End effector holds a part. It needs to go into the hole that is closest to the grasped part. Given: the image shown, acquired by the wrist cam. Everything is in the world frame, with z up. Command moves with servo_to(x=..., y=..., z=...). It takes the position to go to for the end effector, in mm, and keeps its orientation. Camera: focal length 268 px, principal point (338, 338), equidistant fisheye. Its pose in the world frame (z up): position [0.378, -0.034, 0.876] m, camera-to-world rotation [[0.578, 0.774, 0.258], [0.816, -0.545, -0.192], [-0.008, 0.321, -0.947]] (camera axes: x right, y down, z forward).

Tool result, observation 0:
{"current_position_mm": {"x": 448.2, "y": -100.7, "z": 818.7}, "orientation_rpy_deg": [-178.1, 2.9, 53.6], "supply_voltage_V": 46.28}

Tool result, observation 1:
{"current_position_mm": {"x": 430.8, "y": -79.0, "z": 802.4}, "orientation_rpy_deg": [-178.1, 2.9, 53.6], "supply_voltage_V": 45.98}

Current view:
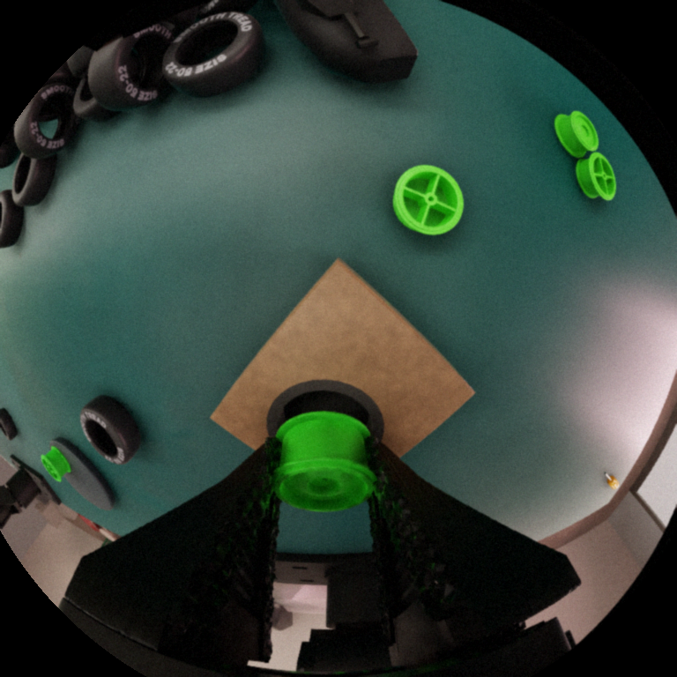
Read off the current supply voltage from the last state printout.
45.98 V
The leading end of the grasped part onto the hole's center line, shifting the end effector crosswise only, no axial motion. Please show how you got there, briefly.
Now at {"x": 430.8, "y": -79.0, "z": 802.4}
Move by {"x": -0.5, "y": 0.8, "z": 0.0}
x: 430.8 - 0.5 = 430.3
y: -79.0 + 0.8 = -78.2
z: 802.4 + 0.0 = 802.4
So: servo_to(x=430.3, y=-78.2, z=802.4)
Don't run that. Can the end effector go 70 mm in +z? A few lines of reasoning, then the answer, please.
Now at {"x": 430.8, "y": -79.0, "z": 802.4}
Move by {"x": 0.0, "y": 0.0, "z": 70.0}
x: 430.8 + 0.0 = 430.8
y: -79.0 + 0.0 = -79.0
z: 802.4 + 70.0 = 872.4
So: servo_to(x=430.8, y=-79.0, z=872.4)
